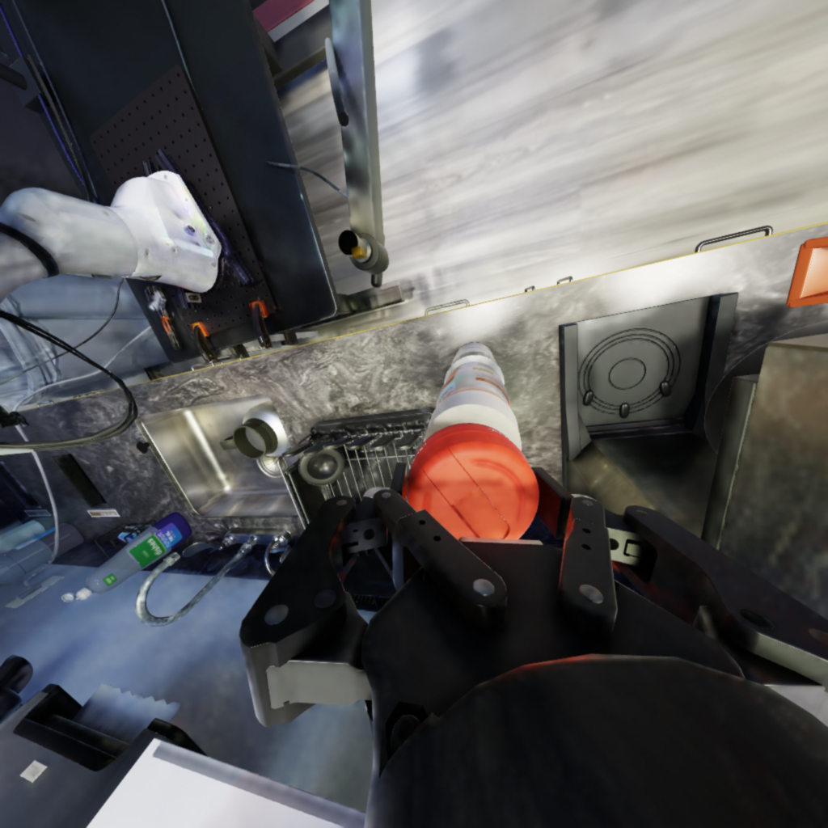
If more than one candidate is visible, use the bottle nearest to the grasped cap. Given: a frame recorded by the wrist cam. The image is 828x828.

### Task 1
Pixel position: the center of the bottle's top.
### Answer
[469, 451]
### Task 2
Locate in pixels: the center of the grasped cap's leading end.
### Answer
[464, 476]
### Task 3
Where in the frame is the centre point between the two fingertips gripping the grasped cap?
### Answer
[464, 473]
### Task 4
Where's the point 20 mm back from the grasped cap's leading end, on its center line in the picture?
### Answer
[470, 494]
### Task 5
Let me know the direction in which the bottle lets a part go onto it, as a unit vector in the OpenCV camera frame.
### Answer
[0.21, -0.36, 0.91]
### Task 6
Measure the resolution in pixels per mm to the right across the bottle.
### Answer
1.5
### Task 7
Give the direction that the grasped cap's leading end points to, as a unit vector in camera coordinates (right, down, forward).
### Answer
[0.03, -0.28, 0.96]
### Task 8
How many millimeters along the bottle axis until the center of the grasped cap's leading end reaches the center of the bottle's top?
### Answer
12.1 mm
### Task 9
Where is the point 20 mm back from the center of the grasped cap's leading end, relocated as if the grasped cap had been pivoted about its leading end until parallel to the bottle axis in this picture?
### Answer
[463, 496]
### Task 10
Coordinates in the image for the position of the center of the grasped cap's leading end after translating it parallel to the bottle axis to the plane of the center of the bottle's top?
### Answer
[465, 466]
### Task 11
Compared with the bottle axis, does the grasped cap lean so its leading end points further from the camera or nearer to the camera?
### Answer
Further
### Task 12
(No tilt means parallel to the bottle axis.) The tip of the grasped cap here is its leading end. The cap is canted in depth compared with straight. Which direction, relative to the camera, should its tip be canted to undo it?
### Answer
Toward the camera
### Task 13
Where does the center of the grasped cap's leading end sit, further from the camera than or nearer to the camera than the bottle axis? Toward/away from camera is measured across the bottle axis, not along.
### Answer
Further
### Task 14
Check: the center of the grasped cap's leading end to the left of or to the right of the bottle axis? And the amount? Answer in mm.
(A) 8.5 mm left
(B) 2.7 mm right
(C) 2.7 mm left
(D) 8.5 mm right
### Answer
C
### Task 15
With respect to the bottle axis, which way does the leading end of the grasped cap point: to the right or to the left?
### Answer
Left
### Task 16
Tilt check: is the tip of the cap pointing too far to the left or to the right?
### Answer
left
